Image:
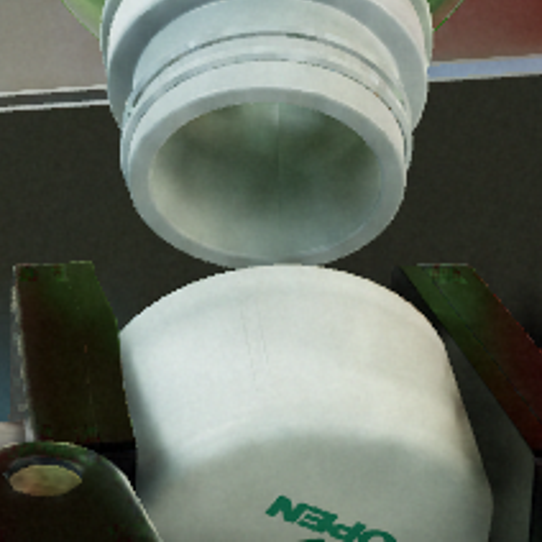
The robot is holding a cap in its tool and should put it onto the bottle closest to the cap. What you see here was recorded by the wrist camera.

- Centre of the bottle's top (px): (264, 185)
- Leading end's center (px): (265, 393)
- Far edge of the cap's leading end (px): (269, 515)
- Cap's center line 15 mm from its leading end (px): (296, 537)
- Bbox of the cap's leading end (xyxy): [84, 256, 448, 516]
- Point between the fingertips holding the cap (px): (237, 369)
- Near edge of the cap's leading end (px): (261, 258)
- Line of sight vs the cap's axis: 46°
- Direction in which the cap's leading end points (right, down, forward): [0.00, -0.57, 0.82]
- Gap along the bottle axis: 25.3 mm
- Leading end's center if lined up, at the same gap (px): (265, 408)
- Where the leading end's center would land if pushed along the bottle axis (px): (265, 170)

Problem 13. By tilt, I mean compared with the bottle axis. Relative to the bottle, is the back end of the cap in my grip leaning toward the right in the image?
Yes

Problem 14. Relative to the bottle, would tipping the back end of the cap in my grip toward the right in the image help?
No

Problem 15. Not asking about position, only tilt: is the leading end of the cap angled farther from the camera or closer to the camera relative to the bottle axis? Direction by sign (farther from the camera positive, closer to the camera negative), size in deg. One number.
7

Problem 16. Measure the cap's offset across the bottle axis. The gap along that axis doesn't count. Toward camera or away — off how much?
2.0 mm toward the camera.

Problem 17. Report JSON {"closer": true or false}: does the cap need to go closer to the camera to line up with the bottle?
{"closer": false}
